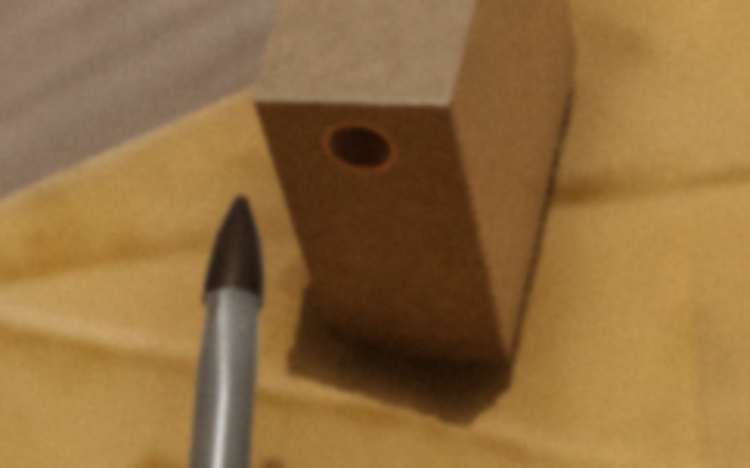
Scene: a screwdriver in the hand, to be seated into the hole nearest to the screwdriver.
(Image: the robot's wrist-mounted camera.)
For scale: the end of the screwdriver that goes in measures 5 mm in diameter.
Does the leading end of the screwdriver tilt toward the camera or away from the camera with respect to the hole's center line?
Toward

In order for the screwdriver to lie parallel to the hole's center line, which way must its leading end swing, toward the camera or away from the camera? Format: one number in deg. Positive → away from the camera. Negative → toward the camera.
4

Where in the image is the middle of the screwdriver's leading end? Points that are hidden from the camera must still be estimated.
(241, 200)

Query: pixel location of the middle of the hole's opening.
(359, 147)

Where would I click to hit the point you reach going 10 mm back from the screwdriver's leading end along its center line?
(232, 302)

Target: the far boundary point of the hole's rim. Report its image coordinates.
(353, 167)

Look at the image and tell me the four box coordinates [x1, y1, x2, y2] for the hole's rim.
[328, 125, 391, 168]

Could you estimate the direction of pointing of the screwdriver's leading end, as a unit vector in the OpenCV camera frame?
[0.08, -0.91, 0.40]

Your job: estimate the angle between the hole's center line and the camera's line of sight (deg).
52

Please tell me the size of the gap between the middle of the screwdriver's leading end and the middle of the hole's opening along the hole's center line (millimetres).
10

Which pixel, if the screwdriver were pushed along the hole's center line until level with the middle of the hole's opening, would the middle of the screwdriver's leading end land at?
(266, 113)
